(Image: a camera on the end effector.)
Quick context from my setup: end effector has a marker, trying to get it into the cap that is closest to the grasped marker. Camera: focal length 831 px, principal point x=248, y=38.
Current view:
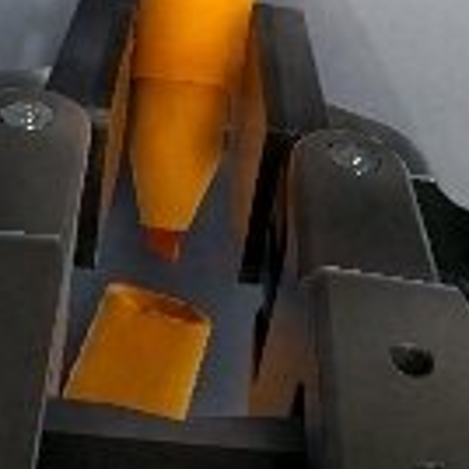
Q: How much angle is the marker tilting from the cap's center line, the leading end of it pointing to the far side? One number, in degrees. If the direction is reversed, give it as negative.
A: 2

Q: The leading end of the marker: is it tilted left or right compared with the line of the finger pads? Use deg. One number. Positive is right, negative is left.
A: 0

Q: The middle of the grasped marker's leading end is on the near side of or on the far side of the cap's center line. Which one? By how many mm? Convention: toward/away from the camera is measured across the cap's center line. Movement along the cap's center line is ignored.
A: Can't tell exactly from this view: probably between 2.0 mm to the near side and 9.0 mm to the far side. I'd look again from closer, or from another side.
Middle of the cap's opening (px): x=159, y=304
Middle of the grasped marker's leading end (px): x=163, y=261
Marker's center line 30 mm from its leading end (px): x=192, y=58
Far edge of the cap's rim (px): x=162, y=295
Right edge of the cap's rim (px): x=204, y=319
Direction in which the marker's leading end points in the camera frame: [-0.13, 0.99, -0.10]
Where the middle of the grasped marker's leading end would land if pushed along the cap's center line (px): x=149, y=299
